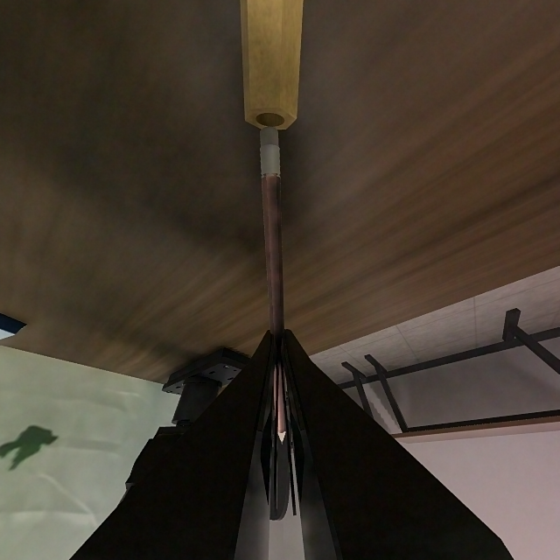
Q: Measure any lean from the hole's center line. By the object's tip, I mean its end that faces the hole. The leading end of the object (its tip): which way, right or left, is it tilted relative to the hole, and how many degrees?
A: Left, 3°
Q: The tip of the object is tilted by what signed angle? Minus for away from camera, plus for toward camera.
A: -5°
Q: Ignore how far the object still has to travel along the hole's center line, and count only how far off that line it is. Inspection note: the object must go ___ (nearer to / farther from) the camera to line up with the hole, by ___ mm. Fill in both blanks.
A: Farther from, 3 mm
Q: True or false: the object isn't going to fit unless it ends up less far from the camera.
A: False
